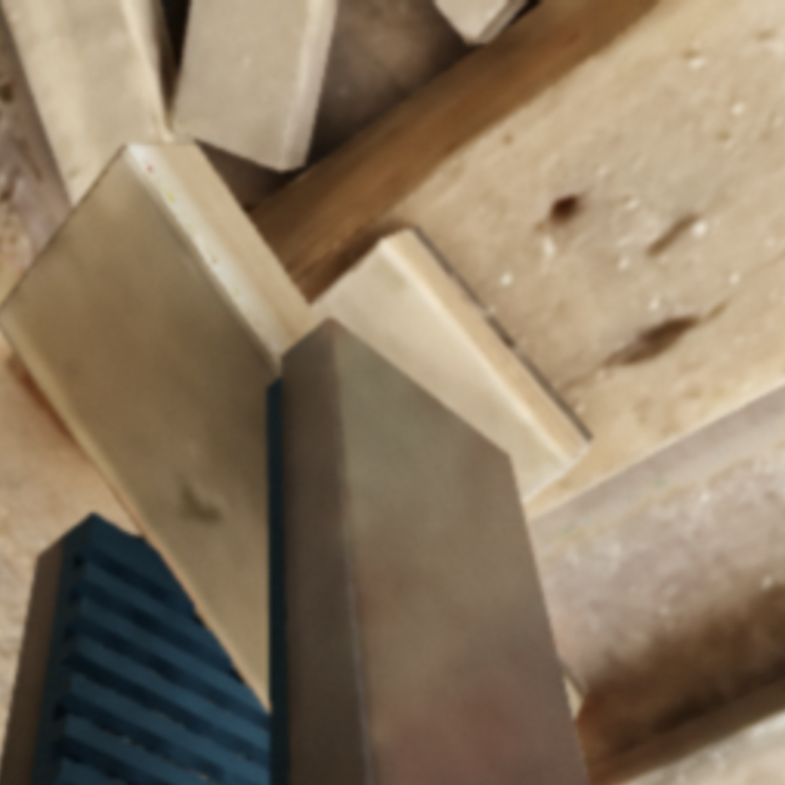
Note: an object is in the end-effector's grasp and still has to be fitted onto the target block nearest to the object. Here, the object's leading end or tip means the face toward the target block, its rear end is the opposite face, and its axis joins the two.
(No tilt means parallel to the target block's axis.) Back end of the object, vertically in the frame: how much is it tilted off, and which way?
5°, up
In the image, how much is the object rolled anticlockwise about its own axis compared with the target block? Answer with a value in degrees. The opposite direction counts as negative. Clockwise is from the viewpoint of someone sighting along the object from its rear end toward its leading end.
-3
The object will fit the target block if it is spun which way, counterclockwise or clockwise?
counterclockwise
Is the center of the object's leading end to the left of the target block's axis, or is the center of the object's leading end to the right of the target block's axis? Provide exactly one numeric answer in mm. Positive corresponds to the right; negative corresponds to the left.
8.5
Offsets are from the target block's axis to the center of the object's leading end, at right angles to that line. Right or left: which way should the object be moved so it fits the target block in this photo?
left
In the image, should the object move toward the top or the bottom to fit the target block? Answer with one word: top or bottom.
bottom
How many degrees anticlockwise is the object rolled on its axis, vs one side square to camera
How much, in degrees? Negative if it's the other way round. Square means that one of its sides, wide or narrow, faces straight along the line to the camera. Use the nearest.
13
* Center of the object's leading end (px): (273, 434)
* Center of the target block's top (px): (420, 399)
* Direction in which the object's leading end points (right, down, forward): [0.43, -0.24, 0.87]
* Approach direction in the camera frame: [0.39, -0.32, 0.86]
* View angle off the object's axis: 30°
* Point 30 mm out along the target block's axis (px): (344, 457)
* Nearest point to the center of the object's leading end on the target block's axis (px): (202, 565)
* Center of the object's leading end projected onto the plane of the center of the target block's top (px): (478, 302)
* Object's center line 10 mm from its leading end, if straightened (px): (227, 465)
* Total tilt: 5°
